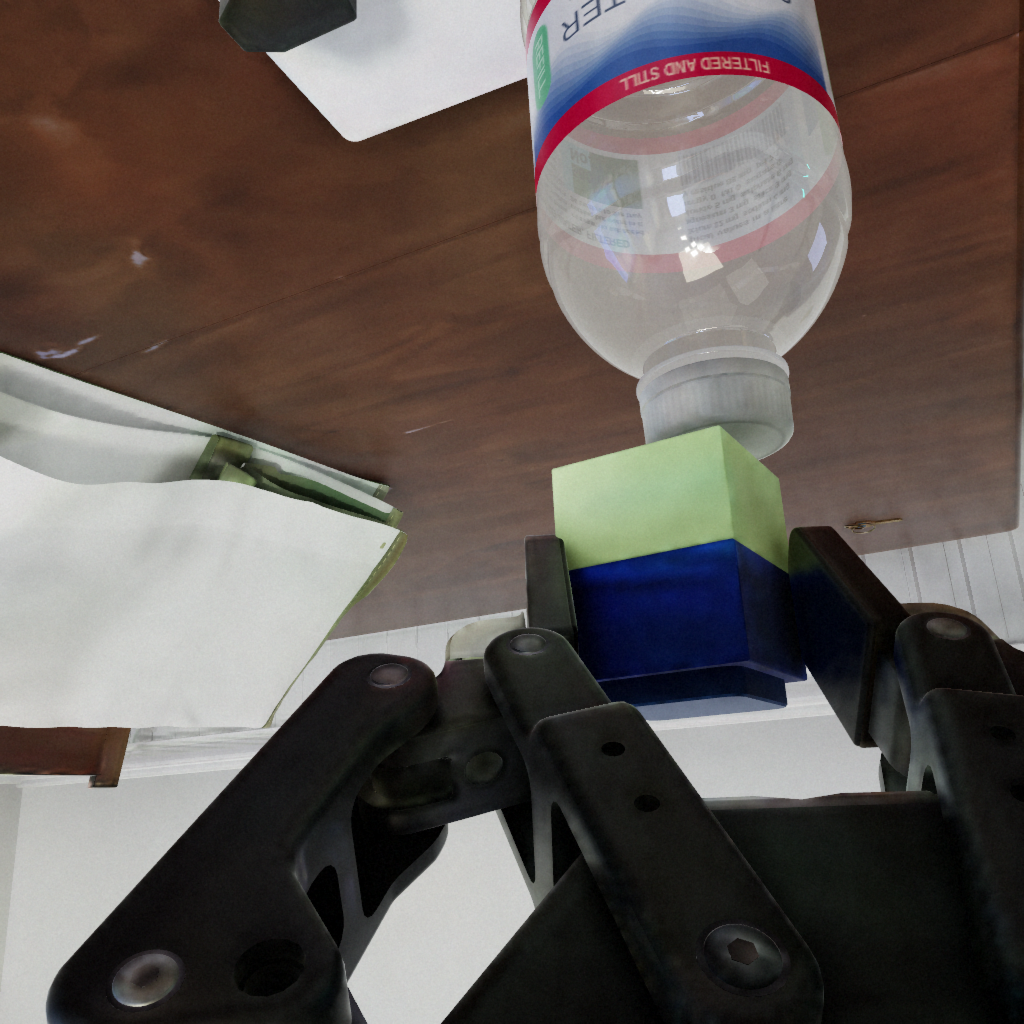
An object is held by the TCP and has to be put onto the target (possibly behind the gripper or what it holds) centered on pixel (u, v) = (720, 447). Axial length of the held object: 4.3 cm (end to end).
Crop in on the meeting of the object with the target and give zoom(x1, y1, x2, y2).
zoom(460, 250, 920, 710)
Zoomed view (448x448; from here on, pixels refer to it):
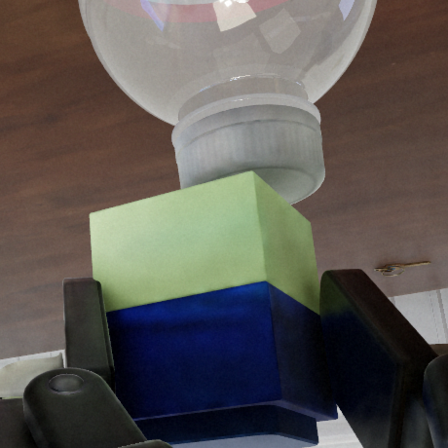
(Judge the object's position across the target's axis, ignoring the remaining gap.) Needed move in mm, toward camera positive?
-5.9 mm
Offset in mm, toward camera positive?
5.9 mm
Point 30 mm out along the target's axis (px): (273, 342)
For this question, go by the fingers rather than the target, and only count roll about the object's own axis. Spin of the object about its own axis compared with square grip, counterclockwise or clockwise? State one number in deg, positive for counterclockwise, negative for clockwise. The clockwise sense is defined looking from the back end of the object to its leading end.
32
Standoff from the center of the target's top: 6.0 mm
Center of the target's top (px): (253, 192)
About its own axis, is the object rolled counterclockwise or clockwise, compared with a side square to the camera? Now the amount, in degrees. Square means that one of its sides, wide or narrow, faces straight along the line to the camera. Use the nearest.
Counterclockwise, 21°
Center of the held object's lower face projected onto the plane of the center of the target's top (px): (199, 187)
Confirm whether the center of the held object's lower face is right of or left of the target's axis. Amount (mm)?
Left, 10.1 mm
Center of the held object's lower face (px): (202, 217)
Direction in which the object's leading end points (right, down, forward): [-0.04, -0.95, 0.32]
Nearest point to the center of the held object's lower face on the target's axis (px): (257, 220)
